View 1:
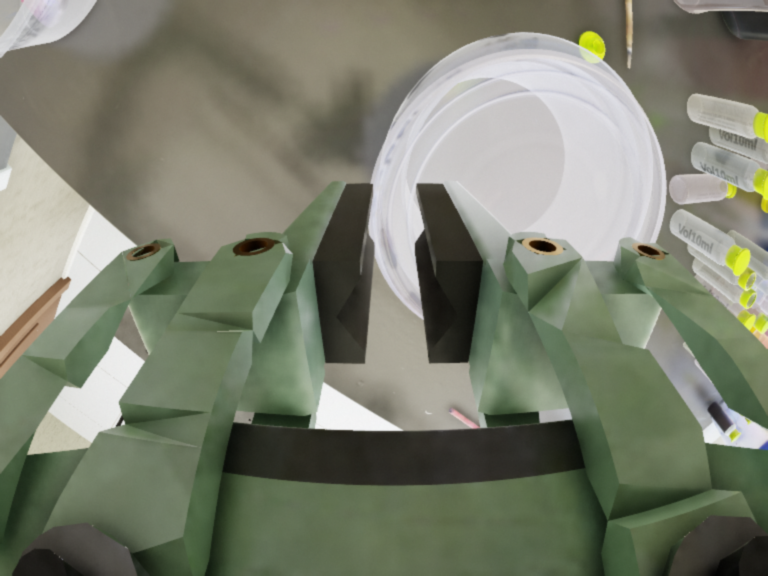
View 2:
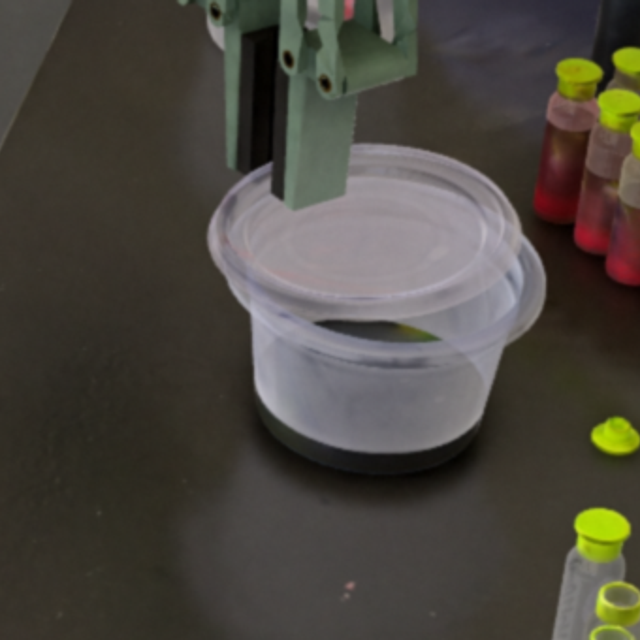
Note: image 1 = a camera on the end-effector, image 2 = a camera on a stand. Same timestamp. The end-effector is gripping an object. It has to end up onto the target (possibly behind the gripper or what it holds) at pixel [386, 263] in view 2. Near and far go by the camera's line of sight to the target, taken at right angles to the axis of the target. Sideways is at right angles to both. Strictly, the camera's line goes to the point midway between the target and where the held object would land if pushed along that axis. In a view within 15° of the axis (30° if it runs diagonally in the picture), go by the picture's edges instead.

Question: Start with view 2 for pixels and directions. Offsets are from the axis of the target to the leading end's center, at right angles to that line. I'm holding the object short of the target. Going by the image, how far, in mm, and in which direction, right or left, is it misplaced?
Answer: 7.8 mm, left

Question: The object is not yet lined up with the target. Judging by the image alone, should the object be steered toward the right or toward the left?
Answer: Toward the right

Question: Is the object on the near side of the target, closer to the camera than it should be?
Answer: No

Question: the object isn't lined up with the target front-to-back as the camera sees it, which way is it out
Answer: back, away from the camera

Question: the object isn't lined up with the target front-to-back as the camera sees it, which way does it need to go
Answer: forward, toward the camera

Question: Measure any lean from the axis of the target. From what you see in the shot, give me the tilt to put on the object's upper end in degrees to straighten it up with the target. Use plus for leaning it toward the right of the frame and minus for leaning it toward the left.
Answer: 7°

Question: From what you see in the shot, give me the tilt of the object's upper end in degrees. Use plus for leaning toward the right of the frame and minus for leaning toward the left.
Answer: -7°

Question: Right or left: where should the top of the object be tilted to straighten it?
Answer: right
